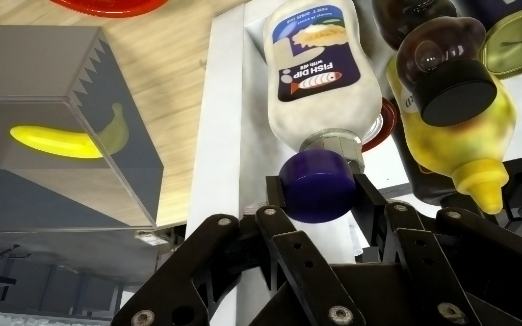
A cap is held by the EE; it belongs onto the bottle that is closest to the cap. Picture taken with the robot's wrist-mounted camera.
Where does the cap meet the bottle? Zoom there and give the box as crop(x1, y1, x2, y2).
crop(210, 80, 390, 260)
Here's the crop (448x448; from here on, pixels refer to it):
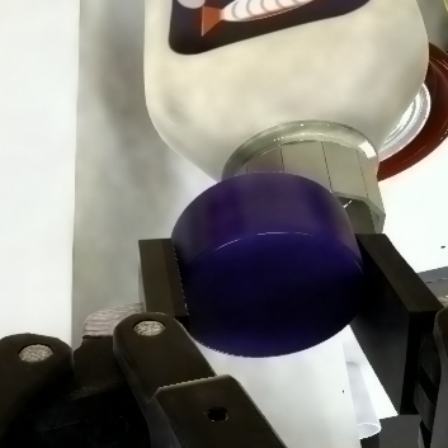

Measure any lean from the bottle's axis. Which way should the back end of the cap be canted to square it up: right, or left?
It should be canted left.

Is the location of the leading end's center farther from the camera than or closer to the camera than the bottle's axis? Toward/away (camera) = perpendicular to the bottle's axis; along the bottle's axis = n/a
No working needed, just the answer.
Closer

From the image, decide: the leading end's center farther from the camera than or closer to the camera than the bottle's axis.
Closer

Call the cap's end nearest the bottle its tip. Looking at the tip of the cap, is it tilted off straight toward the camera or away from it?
Away
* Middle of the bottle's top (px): [308, 233]
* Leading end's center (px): [257, 240]
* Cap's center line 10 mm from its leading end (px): [264, 274]
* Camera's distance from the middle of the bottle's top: 18.9 cm
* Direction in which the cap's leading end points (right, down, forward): [-0.03, -0.68, 0.73]
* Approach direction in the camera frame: [-0.02, -0.84, 0.55]
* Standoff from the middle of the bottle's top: 7.7 mm
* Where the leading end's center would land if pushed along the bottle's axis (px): [253, 211]
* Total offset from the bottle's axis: 18.1 mm
